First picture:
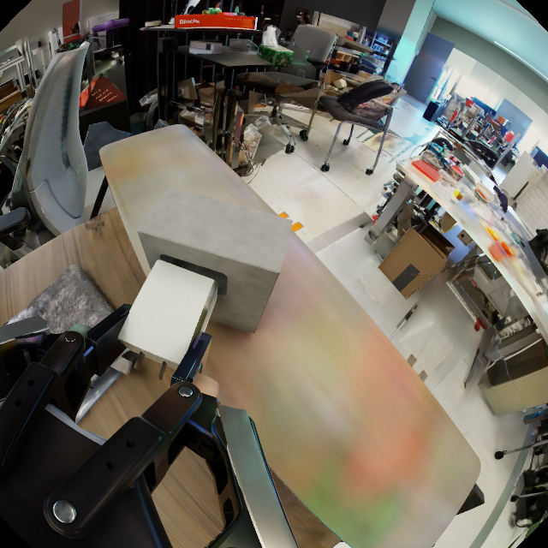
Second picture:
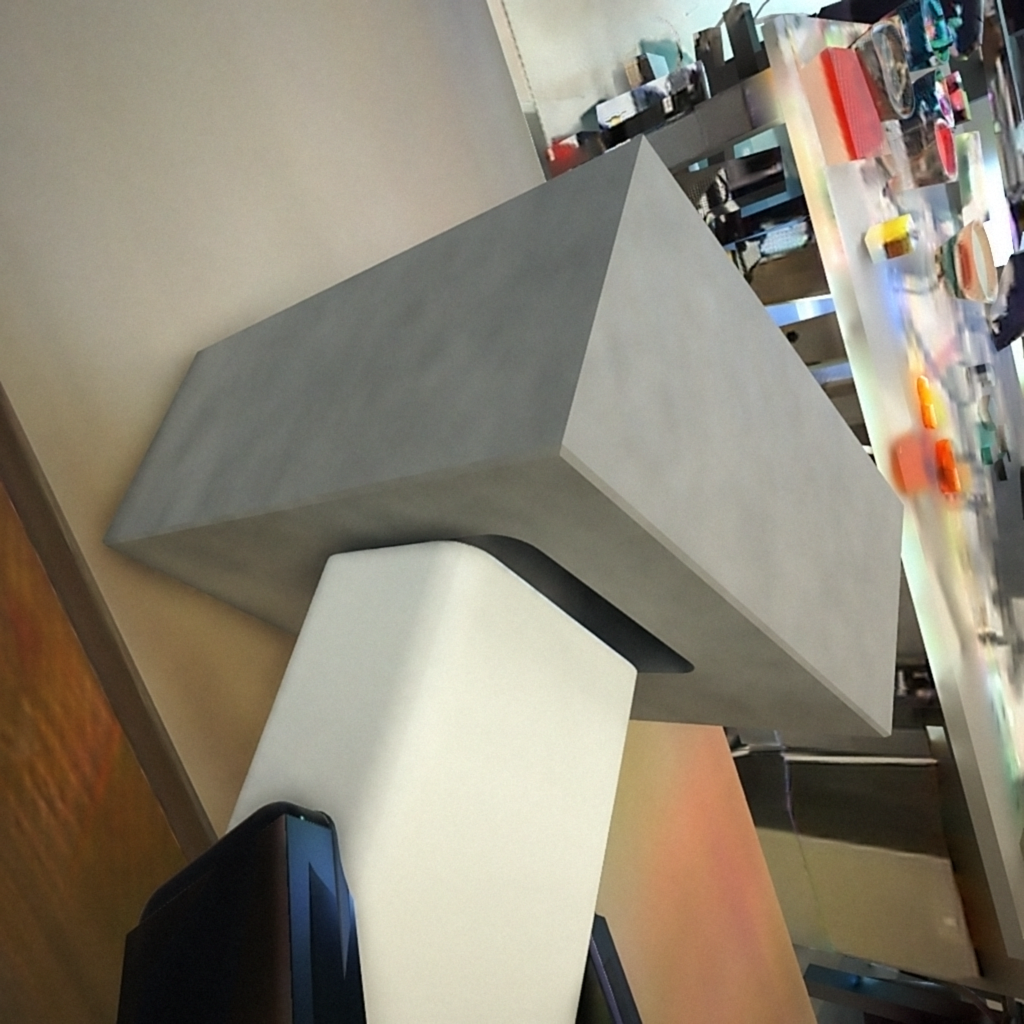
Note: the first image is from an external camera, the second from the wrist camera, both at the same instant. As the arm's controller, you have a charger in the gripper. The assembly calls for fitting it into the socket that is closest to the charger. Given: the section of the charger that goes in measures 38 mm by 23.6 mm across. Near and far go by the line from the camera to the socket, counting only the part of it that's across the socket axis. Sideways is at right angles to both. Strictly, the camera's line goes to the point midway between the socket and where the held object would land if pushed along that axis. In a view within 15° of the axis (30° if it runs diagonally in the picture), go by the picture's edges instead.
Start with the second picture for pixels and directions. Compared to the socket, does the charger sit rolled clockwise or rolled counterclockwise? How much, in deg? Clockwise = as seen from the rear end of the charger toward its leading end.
2° clockwise
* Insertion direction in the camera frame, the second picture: [0.25, -0.87, 0.42]
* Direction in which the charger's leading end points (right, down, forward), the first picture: [0.22, -0.79, 0.57]

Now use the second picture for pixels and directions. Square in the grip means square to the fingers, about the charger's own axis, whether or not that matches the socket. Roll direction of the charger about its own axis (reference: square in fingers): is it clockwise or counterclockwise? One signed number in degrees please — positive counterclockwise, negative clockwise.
-1
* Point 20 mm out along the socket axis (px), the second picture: [495, 780]
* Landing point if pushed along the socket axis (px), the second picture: [495, 604]
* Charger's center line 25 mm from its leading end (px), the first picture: [169, 317]
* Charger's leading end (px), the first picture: [187, 279]
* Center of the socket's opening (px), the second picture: [537, 614]
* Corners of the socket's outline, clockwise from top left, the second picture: [352, 550], [512, 530], [709, 674], [554, 670]
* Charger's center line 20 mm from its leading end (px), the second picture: [447, 780]
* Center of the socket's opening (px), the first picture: [193, 275]
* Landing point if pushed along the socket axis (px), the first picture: [188, 277]
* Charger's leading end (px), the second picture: [492, 614]
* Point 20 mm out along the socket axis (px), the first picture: [179, 307]

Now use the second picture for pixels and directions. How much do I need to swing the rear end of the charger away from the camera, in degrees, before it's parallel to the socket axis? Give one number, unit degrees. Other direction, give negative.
1

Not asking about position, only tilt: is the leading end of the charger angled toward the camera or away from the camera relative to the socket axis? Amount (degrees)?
1° away

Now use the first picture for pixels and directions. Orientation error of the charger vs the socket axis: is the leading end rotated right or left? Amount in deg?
1° right
